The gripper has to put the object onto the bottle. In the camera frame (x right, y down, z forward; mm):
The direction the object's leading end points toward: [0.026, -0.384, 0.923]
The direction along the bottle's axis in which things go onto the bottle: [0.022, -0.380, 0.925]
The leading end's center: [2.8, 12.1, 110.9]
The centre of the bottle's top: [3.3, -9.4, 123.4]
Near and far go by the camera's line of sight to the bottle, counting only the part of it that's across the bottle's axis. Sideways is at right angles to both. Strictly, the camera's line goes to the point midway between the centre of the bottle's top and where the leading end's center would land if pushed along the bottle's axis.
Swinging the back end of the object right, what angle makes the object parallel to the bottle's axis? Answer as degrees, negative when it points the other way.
0
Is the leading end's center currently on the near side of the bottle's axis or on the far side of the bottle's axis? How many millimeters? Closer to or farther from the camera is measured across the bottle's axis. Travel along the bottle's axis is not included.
15.1 mm to the far side
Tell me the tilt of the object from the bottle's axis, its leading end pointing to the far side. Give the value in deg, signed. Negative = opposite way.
0
